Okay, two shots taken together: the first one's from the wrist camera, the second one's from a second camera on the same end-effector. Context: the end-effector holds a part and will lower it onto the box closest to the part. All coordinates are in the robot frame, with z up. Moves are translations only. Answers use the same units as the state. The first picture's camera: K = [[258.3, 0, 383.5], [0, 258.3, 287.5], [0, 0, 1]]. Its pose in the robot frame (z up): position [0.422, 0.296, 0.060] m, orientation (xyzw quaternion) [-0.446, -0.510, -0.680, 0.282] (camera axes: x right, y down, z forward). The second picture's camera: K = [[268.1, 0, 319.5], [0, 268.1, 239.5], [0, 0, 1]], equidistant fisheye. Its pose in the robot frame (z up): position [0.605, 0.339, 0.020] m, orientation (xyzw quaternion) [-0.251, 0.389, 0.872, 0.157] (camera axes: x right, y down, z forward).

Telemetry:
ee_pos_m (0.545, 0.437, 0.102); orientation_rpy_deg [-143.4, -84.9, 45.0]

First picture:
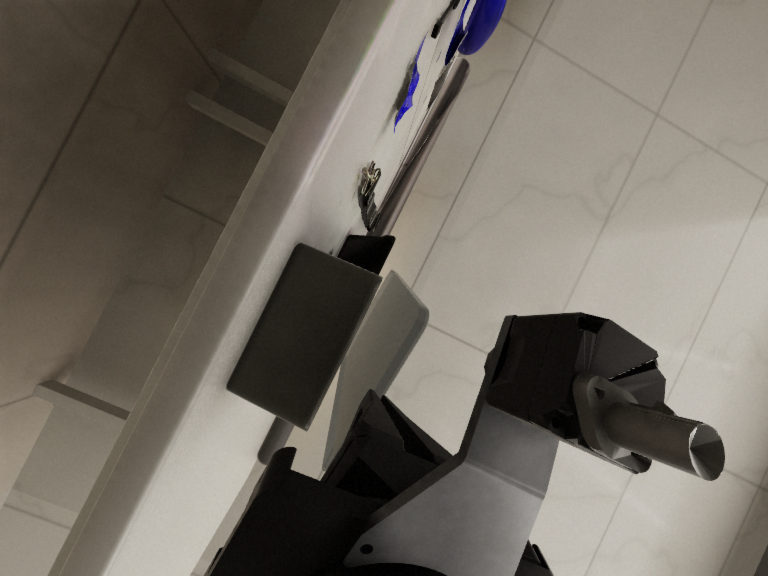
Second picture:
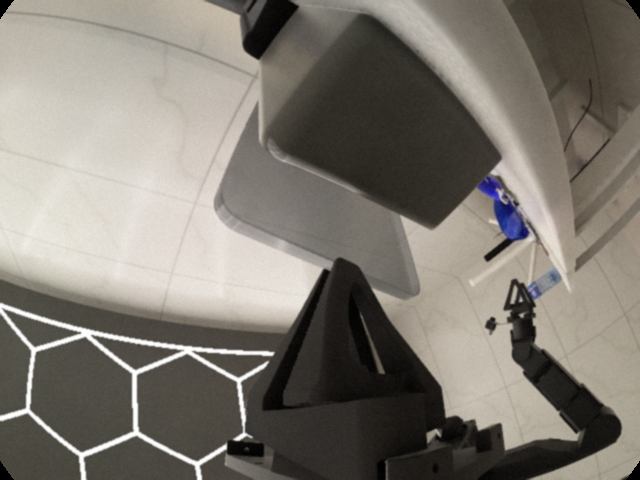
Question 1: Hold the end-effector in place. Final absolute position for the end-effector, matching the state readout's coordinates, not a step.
(0.545, 0.437, 0.102)
